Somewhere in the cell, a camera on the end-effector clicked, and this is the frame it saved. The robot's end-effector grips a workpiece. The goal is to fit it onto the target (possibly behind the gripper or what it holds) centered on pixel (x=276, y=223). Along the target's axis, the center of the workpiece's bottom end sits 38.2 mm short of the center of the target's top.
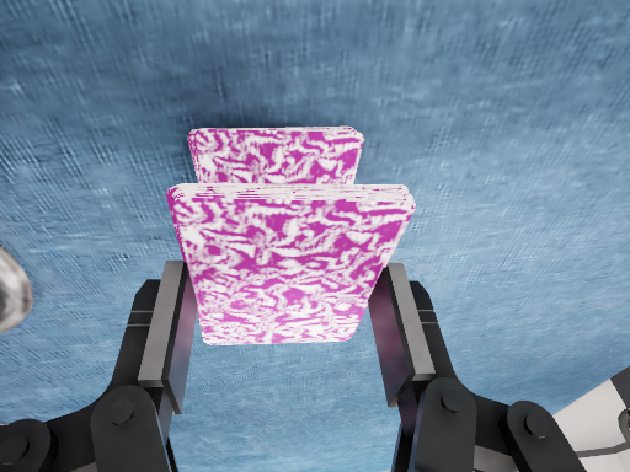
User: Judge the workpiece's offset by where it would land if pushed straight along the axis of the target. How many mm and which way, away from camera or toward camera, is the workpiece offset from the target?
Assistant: 16.4 mm toward the camera.

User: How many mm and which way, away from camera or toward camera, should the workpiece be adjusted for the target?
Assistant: 16.4 mm away from the camera.

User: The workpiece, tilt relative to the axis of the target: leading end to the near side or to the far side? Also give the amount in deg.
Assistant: 4° to the near side

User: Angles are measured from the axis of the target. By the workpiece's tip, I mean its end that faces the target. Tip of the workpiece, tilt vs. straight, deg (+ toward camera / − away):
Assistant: 4°

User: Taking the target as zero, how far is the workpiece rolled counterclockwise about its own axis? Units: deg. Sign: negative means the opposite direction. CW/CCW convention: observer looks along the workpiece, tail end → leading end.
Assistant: 0

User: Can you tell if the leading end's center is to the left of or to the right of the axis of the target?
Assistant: right

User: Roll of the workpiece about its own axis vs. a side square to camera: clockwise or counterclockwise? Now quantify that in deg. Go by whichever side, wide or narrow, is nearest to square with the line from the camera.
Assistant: 4° clockwise

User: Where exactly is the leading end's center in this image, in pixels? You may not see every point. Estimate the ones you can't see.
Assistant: (287, 276)

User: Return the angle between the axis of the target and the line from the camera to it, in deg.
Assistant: 48

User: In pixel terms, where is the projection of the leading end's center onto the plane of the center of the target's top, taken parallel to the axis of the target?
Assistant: (281, 194)
